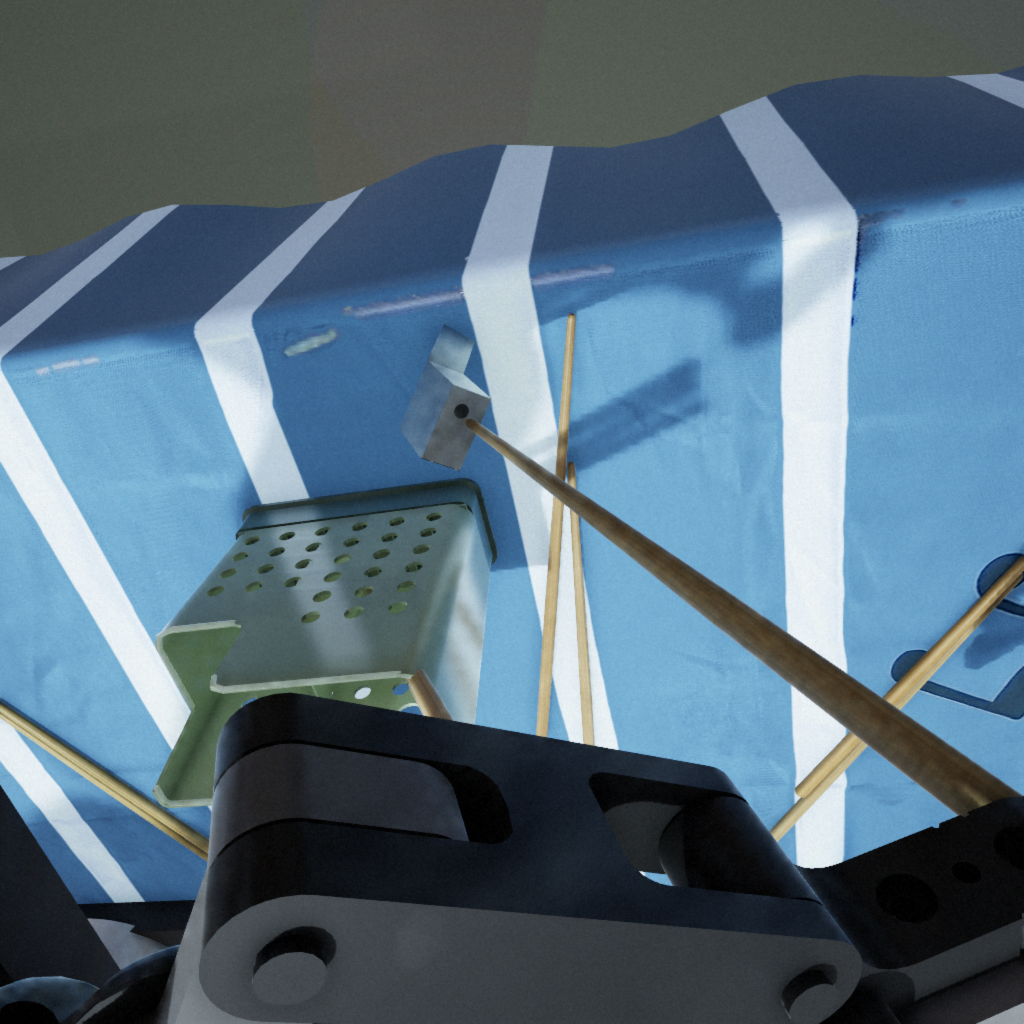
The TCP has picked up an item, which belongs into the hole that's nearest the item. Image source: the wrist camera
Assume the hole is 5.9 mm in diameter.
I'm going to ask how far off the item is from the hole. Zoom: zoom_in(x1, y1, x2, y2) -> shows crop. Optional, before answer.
zoom_in(430, 370, 530, 470)
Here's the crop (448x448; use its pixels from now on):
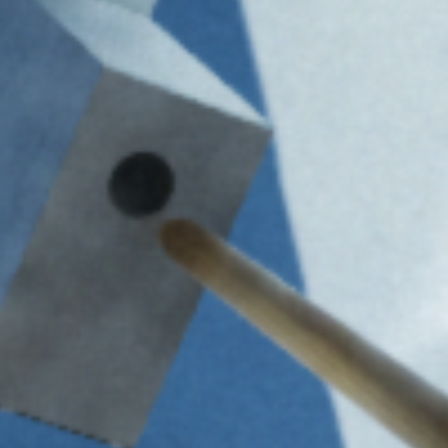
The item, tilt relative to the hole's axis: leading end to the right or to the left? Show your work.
Leading end at (172, 232)
50 mm back along its center line: (397, 398)
If it were straight, that would be at (373, 437)
The difference has a component of 25.0 px to the right
At about 12.73 px/mm, that's 25.0 / 12.73 = 2.0 mm
Its back end leans asin(2.0 / 50) = 2° that way, so its leading end points to the left
Answer: left
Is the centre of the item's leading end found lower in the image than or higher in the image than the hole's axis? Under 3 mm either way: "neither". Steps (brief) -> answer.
Leading end at (172, 232), hole at (141, 185)
Gap along the axis ≈ 2.4 mm
Pushed straight in, it lands at (164, 223)
Its miss has a component of 41.4 px toward the bottom of the picture
Scale that way ≈ 11.11 px/mm
Offset = 41.4 / 11.11 = 3.7 mm
Answer: lower
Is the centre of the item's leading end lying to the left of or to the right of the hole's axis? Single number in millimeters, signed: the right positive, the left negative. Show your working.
Leading end at (172, 232), hole at (141, 185)
Gap along the axis ≈ 2.4 mm
Pushed straight in, it lands at (164, 223)
Its miss has a component of 22.0 px to the right
Scale that way ≈ 11.2 px/mm
Offset = 22.0 / 11.2 = 2.0 mm
Answer: 2.0
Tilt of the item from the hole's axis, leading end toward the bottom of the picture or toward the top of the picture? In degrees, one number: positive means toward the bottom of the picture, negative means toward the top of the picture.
3
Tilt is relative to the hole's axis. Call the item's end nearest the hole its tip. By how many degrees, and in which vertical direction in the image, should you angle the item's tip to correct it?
3° up
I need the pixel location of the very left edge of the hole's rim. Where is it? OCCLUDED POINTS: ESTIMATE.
(108, 188)
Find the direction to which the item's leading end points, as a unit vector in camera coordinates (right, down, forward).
[-0.38, -0.34, 0.86]
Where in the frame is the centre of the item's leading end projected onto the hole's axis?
(149, 193)
